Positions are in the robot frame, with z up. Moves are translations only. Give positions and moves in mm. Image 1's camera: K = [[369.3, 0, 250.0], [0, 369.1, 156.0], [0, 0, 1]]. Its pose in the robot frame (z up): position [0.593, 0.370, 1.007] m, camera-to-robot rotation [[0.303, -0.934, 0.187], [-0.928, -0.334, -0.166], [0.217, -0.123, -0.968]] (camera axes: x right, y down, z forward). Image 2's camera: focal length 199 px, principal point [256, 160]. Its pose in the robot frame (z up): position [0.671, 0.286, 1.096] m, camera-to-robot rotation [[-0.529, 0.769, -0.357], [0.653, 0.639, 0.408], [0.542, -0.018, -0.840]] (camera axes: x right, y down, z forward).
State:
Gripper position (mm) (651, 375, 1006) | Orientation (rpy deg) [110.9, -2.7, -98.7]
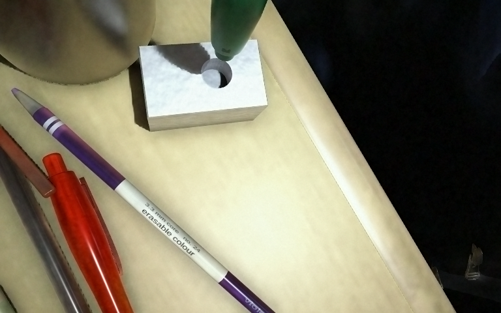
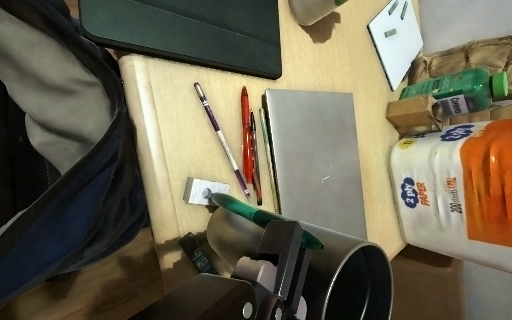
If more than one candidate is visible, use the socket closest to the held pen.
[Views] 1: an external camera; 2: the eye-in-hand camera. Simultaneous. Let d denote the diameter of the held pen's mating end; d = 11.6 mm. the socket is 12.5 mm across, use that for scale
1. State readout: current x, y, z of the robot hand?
(651, 375, 1006)
